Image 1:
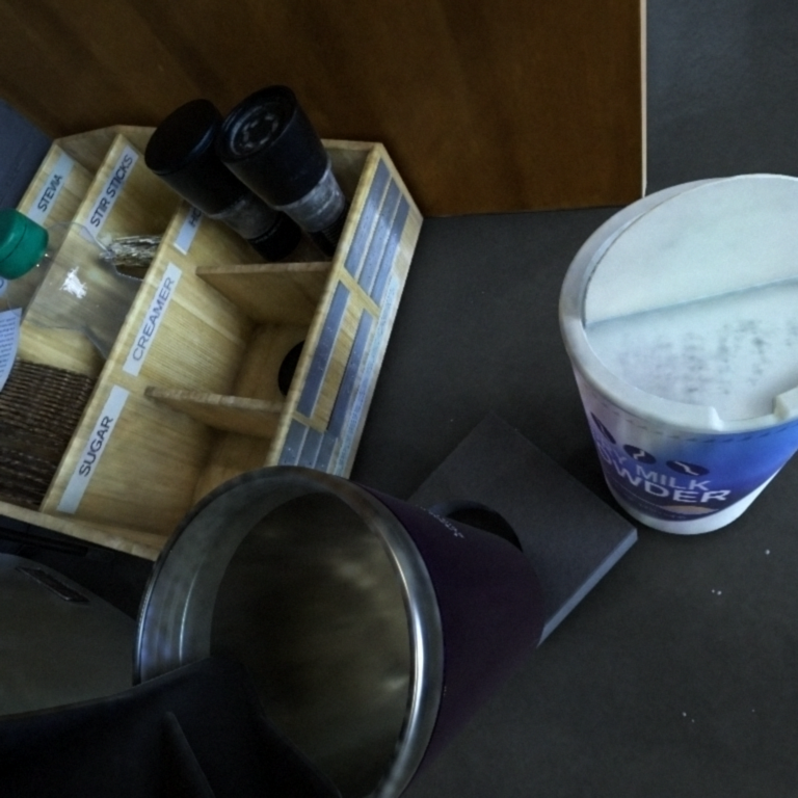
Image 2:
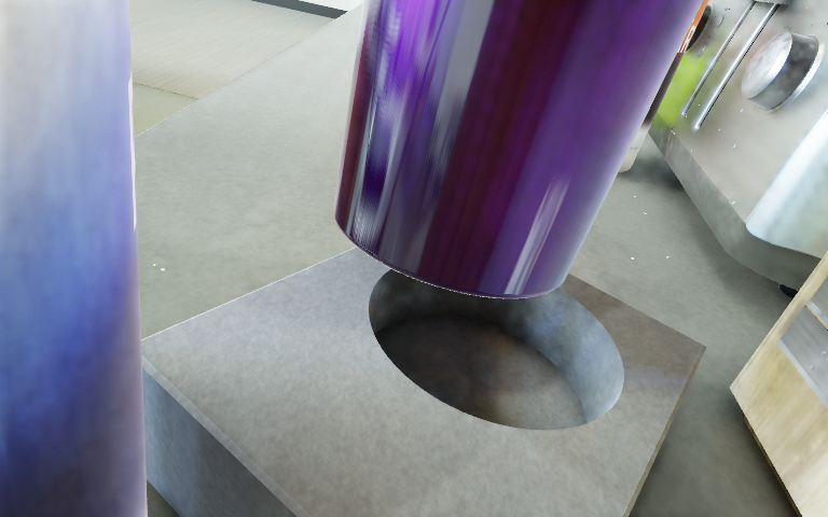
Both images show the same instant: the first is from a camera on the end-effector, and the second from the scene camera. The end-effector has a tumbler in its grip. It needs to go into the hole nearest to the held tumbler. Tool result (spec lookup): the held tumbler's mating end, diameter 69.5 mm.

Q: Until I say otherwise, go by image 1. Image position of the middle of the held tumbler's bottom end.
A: (476, 602)

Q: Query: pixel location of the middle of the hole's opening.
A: (457, 566)

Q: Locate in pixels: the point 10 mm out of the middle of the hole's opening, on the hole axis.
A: (452, 564)

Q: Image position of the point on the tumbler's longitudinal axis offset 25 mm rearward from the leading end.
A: (458, 605)

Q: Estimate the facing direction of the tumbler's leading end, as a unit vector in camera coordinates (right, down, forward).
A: [0.44, 0.27, 0.85]

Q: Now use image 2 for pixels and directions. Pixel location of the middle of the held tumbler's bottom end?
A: (449, 237)

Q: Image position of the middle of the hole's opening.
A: (496, 326)

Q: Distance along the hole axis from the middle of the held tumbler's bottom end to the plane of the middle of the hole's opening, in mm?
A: 15.7 mm

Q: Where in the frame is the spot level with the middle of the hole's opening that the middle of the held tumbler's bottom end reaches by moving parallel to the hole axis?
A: (435, 282)

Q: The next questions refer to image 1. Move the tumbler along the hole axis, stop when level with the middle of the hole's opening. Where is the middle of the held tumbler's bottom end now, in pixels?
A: (484, 603)

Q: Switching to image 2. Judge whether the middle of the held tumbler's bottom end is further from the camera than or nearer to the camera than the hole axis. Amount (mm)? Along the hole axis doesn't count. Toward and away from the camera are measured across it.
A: 11.1 mm further

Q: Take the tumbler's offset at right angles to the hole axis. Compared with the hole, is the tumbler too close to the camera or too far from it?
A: Too far

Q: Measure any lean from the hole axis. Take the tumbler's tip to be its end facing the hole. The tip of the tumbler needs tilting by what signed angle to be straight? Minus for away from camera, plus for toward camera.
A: -6°

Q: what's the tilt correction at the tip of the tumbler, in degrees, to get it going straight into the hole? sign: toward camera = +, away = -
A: -6°

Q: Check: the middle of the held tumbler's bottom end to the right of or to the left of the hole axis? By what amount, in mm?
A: 20.2 mm left

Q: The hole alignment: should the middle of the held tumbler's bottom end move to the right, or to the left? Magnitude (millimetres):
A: 20.2 mm right
